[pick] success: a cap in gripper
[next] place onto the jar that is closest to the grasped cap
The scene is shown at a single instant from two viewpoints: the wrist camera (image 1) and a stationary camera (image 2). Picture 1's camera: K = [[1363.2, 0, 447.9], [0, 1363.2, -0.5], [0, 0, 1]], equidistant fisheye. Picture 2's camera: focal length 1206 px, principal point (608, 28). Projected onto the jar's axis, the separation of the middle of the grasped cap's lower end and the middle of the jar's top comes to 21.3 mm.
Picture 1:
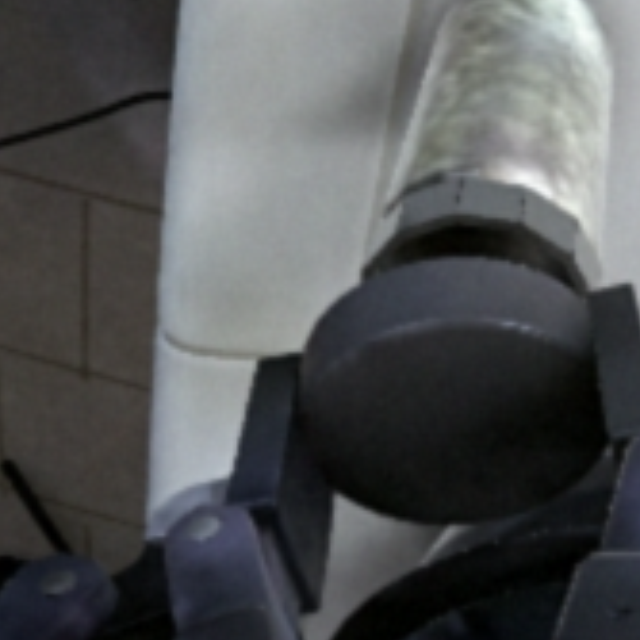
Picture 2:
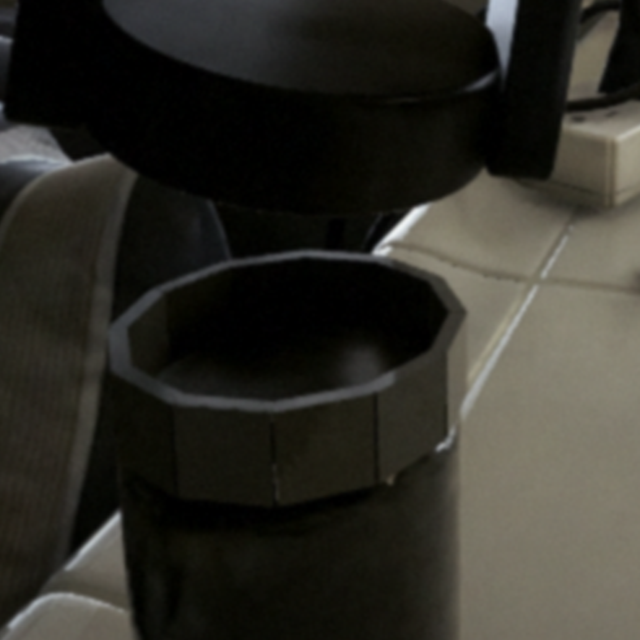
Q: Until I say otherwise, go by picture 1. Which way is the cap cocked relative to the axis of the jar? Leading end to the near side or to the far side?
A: near side

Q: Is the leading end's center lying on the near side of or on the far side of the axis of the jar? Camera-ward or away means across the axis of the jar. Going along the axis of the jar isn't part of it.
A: near side

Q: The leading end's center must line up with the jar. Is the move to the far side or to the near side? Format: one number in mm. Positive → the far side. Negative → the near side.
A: 6.6

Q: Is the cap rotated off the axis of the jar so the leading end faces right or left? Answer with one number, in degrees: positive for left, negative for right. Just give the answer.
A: 12
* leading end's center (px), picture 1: (454, 368)
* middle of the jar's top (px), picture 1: (476, 311)
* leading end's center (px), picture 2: (294, 122)
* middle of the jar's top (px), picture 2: (291, 317)
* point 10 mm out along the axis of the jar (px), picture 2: (287, 236)
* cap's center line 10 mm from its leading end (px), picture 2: (307, 42)
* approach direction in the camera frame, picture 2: [-0.03, 0.97, 0.24]
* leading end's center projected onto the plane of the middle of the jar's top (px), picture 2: (301, 291)
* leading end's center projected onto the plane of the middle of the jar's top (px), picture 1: (472, 279)

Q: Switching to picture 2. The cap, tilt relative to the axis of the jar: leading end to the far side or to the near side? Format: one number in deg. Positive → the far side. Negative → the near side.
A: 7

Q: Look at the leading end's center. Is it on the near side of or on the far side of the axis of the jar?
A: far side
